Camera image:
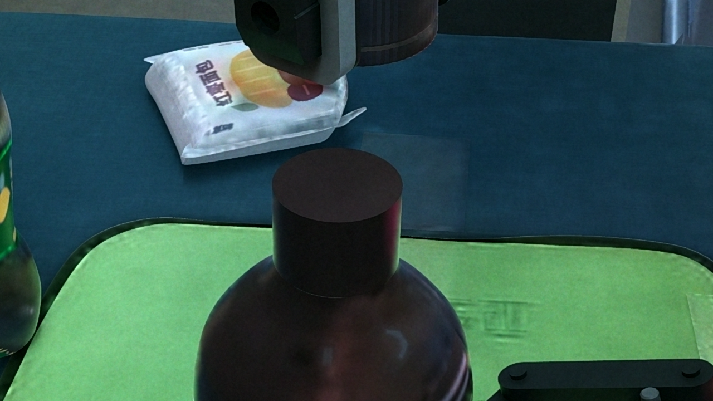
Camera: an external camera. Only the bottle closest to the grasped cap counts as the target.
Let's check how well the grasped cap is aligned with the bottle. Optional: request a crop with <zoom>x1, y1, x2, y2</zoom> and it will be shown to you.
<zoom>140, 0, 500, 360</zoom>
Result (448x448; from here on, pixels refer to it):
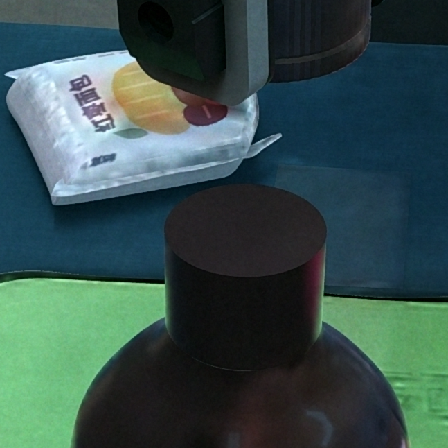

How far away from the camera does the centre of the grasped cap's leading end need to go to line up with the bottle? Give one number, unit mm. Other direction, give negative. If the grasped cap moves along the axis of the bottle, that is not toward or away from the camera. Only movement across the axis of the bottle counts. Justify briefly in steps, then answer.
Bottom at x=268, y=35, bottle at x=245, y=228
Gap along the axis ≈ 34.1 mm
Pushed straight on, it lands at x=266, y=211
Its miss has a component of 16.9 px further from the camera
Scale that way ≈ 3.27 px/mm
Offset = 16.9 / 3.27 = 5.2 mm
=> -5.2

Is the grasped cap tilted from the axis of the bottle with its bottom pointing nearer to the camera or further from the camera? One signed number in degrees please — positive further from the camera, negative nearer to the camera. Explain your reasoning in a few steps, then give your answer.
If it were straight, the grasped cap would be seen about 62° from end-on
It's seen about 62° from end-on
Its top leans 62 - 62 = 0°
=> 0
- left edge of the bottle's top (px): x=163, y=227
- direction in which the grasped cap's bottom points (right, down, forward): [0.00, 0.81, 0.59]
